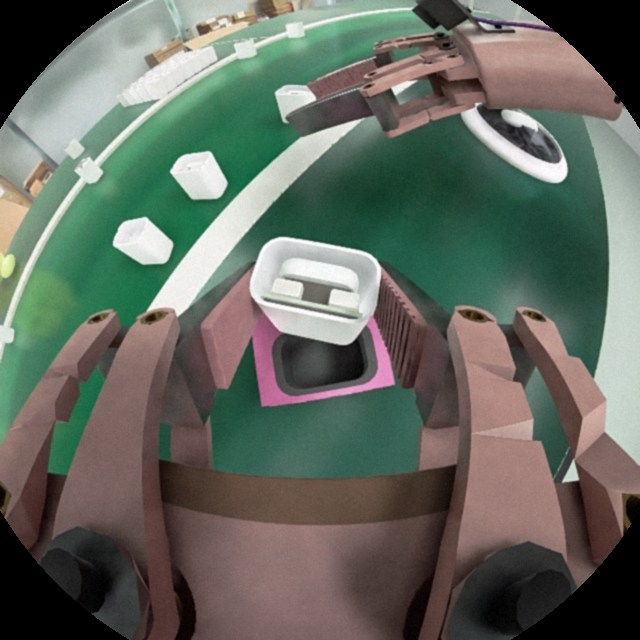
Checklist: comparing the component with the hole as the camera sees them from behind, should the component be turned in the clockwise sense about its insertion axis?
No

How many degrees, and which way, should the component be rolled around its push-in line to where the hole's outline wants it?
22.3° counterclockwise.

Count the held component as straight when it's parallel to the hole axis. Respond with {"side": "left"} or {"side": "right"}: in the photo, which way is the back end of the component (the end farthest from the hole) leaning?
{"side": "right"}

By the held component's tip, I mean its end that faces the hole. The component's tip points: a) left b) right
a

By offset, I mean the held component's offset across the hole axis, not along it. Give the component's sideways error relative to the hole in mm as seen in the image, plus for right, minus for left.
-2.0 mm

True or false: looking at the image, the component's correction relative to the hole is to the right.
True

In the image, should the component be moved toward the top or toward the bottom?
Bottom

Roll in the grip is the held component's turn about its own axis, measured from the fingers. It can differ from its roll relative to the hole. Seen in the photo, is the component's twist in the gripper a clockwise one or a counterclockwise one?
It's a clockwise twist.

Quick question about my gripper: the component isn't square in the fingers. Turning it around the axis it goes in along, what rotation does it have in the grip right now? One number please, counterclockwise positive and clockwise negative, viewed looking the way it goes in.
-12.7°

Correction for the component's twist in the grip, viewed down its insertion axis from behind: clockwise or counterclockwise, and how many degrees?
Counterclockwise 12.7°
